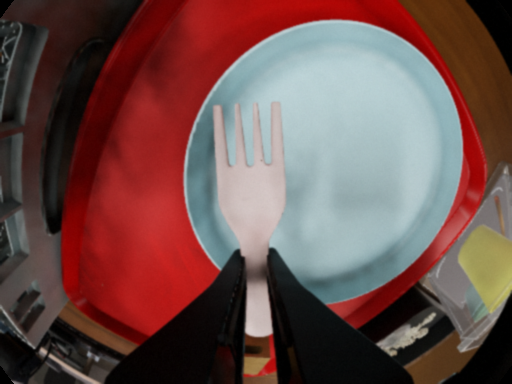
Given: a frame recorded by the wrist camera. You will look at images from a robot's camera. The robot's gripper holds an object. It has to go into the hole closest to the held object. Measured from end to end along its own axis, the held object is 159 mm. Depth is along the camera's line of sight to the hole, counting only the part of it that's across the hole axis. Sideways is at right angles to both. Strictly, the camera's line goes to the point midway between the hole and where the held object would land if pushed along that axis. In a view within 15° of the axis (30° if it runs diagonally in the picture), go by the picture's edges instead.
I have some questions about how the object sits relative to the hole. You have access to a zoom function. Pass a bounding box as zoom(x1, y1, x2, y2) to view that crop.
zoom(210, 260, 320, 370)
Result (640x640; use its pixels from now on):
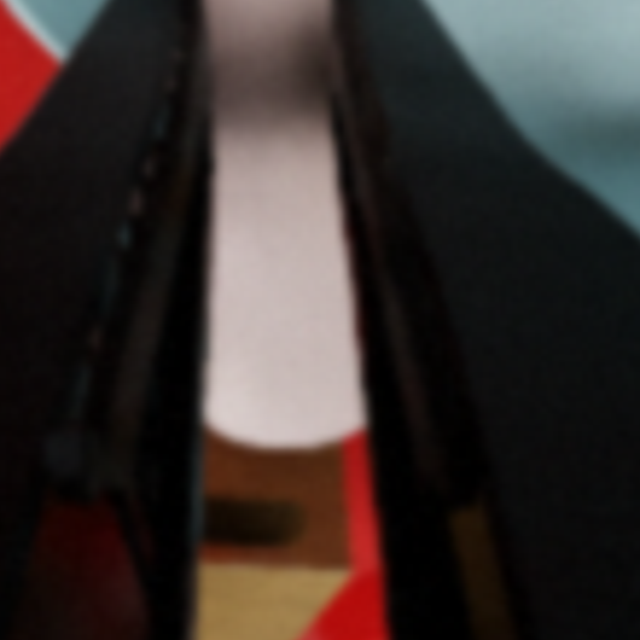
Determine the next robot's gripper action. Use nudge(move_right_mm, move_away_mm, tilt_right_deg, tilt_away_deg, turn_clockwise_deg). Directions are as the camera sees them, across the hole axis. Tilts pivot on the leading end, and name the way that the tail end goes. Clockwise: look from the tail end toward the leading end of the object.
nudge(-3.3, -5.3, 11, 11, 0)
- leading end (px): (292, 438)
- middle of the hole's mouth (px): (221, 520)
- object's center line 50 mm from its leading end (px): (281, 260)
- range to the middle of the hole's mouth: 19.6 cm
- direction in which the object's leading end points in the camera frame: [0.04, 0.87, 0.49]
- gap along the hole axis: 23 mm
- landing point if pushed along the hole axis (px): (256, 503)
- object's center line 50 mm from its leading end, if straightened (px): (399, 229)
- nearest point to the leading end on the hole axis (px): (254, 456)
